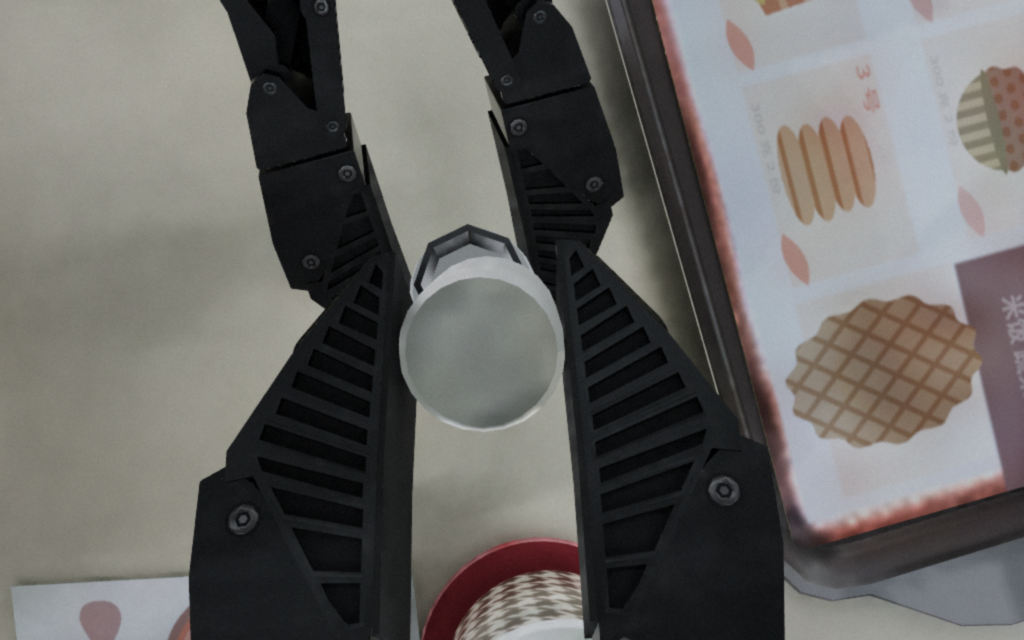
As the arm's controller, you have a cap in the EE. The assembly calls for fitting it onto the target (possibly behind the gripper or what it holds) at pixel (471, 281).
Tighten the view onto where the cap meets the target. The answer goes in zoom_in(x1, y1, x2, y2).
zoom_in(300, 120, 610, 430)
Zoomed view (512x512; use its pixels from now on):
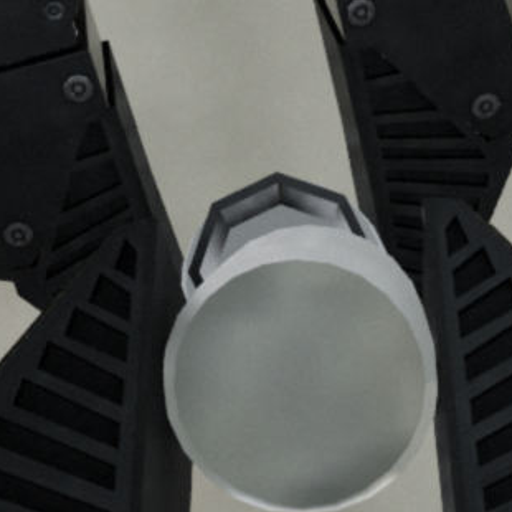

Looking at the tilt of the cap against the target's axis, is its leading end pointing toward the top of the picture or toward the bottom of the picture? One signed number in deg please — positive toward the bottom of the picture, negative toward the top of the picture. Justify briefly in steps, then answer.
Leading end at (311, 342)
20 mm back along its center line: (302, 374)
If it were straight, that would be at (312, 340)
The difference has a component of 33.4 px toward the bottom of the picture
At about 8.86 px/mm, that's 33.4 / 8.86 = 3.8 mm
Its back end leans asin(3.8 / 20) = 11° that way, so its leading end points toward the top of the picture
Final answer: -11

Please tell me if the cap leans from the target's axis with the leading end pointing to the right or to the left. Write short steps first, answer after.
Leading end at (311, 342)
20 mm back along its center line: (302, 374)
If it were straight, that would be at (312, 340)
The difference has a component of 10.4 px to the left
At about 8.87 px/mm, that's 10.4 / 8.87 = 1.2 mm
Its back end leans asin(1.2 / 20) = 3° that way, so its leading end points to the right
Final answer: right

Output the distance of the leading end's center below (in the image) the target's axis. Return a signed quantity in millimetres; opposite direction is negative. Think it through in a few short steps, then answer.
Leading end at (311, 342), target at (283, 266)
Gap along the axis ≈ 4.4 mm
Pushed straight on, it lands at (310, 342)
Its miss has a component of 76.0 px toward the bottom of the picture
Scale that way ≈ 7.5 px/mm
Offset = 76.0 / 7.5 = 10.1 mm
Final answer: 10.1

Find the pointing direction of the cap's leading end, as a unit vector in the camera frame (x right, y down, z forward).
[0.02, -0.17, 0.99]

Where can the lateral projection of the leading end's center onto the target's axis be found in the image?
(282, 263)

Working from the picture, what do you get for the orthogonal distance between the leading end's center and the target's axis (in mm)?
10.8
